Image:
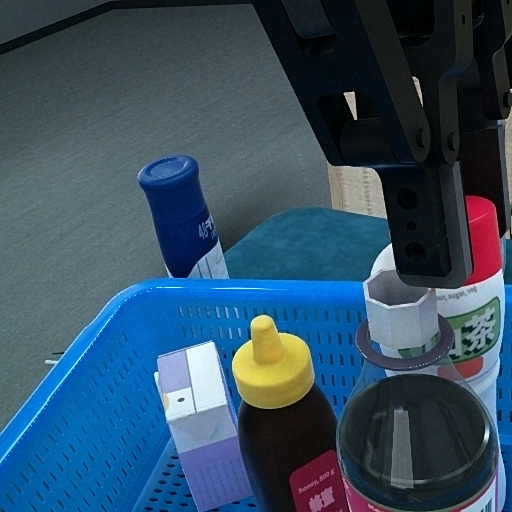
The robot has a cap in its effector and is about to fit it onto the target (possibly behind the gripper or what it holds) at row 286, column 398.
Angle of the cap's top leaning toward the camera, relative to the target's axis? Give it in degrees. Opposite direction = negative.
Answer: -11
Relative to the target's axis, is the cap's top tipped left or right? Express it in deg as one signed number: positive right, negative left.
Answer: -5
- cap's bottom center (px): (453, 268)
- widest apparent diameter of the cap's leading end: 96 px
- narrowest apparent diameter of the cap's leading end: 37 px
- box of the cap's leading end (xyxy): [407, 249, 502, 288]
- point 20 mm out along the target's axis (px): (393, 236)
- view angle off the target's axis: 54°
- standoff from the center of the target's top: 6 mm
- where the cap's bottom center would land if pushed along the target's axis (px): (454, 282)
